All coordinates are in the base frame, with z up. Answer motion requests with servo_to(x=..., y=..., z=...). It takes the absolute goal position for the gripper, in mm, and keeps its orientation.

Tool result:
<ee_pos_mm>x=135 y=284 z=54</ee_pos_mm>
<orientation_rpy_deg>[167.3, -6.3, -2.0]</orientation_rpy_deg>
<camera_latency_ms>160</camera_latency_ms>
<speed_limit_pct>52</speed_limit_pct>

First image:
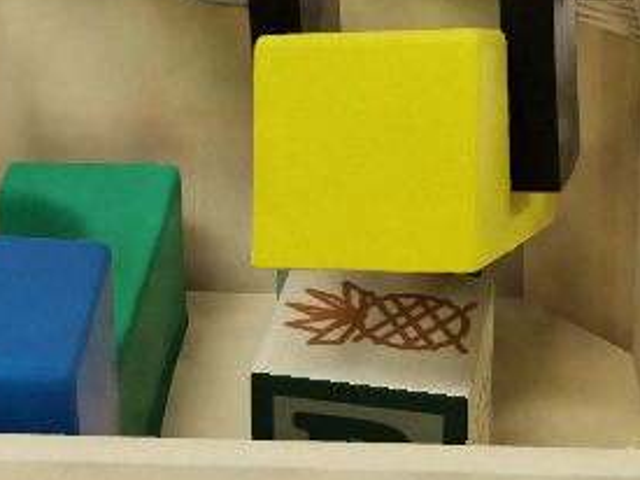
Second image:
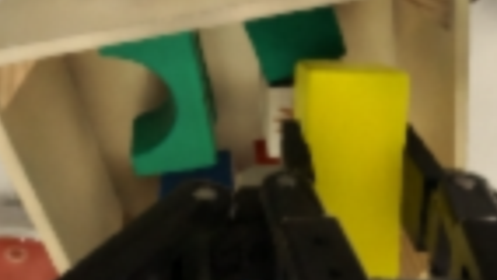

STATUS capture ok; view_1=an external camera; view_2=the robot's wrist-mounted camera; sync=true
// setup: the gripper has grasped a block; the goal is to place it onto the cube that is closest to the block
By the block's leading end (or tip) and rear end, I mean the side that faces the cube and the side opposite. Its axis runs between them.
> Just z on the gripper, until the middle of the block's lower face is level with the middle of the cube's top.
servo_to(x=135, y=284, z=40)

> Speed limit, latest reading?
52%

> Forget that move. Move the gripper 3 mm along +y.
servo_to(x=135, y=287, z=54)
